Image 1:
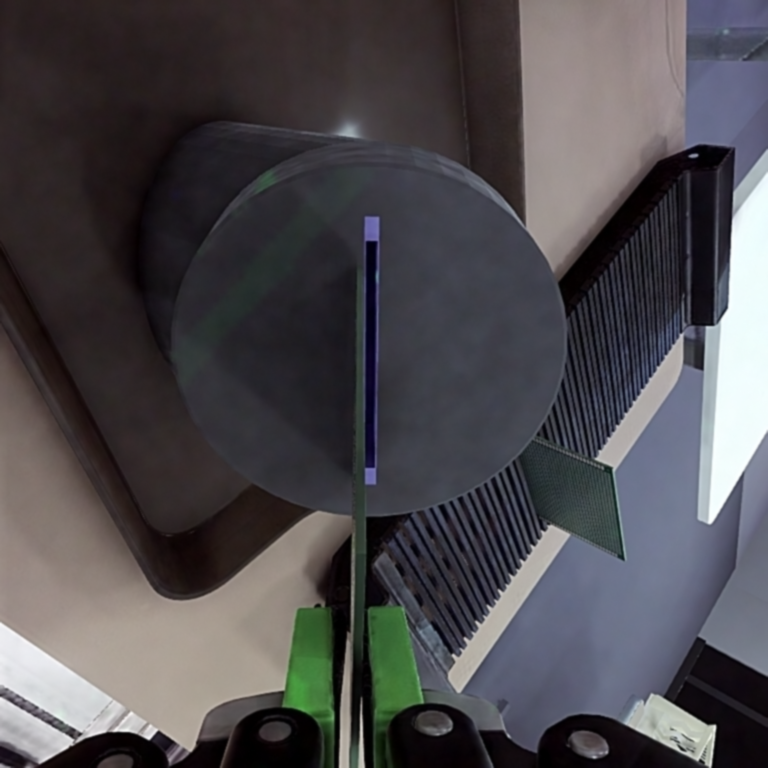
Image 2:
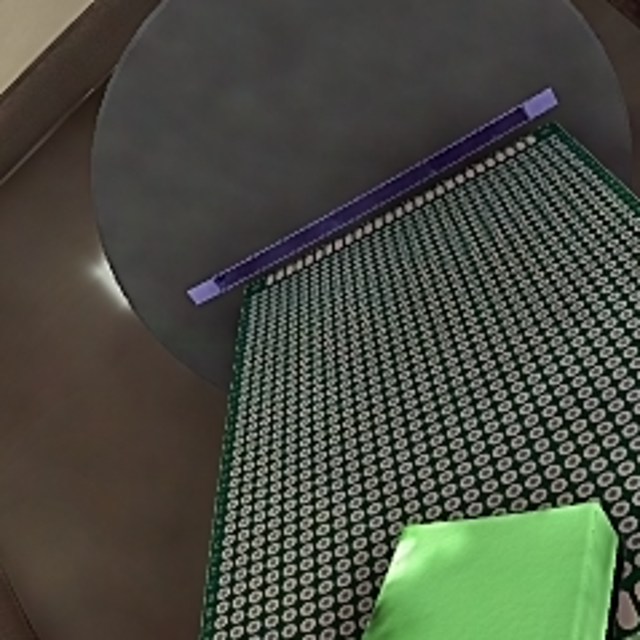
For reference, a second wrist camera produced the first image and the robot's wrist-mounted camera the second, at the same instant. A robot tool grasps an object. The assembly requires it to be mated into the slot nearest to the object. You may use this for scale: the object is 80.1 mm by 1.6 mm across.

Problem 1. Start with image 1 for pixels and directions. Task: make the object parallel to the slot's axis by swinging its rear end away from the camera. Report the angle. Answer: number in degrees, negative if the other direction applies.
-1
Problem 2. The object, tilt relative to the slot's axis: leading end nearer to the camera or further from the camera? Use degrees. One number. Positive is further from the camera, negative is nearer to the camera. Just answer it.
-1
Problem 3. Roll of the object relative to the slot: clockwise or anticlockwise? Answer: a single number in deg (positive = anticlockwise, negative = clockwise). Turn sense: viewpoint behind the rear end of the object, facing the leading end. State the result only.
-1
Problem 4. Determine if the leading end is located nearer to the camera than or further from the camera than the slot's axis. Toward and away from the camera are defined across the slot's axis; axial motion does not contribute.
Further
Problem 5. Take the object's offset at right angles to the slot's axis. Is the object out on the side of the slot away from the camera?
Yes
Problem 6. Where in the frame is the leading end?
(356, 381)
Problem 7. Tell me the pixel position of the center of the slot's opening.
(370, 364)
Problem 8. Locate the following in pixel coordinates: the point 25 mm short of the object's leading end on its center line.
(356, 424)
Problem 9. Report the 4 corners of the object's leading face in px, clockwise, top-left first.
(357, 264), (362, 264), (356, 479), (352, 479)
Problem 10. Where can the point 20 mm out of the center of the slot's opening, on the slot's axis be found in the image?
(371, 395)
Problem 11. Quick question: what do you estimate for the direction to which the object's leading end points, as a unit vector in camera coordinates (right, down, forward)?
[-0.03, -0.50, 0.87]
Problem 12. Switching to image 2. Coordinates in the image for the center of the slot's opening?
(367, 202)
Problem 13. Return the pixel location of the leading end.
(399, 209)
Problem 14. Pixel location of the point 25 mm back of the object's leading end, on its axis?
(413, 258)
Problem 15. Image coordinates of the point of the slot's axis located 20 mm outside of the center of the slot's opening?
(374, 240)
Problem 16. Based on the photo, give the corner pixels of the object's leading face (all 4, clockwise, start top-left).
(245, 286), (553, 120), (555, 126), (249, 291)
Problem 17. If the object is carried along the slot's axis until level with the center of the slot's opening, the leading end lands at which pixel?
(398, 206)
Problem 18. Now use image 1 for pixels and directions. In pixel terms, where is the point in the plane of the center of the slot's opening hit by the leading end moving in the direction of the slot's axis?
(356, 379)
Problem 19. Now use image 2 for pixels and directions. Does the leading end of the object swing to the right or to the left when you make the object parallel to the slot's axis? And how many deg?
1 deg right
